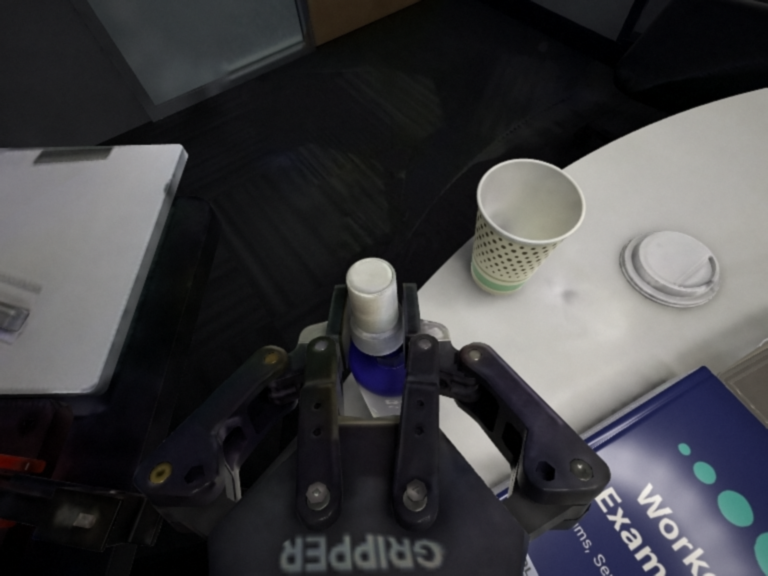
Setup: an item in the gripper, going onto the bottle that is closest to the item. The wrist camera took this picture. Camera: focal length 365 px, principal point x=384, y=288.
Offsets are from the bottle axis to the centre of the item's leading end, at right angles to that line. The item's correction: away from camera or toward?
Toward the camera.

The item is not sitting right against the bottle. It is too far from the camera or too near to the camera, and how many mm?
Too far from the camera, by 2.4 mm.

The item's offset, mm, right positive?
-5.0 mm

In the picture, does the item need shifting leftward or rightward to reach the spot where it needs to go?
It needs shifting rightward.

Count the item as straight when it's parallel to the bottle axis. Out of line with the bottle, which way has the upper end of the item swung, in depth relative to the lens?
Away from the lens
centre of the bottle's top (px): x=389, y=340
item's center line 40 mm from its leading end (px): x=372, y=285
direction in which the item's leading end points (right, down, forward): [0.06, 0.60, 0.80]
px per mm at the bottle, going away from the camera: 1.7
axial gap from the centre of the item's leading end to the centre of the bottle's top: 8.8 mm
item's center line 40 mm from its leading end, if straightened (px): x=372, y=296
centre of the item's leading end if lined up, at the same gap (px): x=388, y=334
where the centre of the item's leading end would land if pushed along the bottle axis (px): x=379, y=337
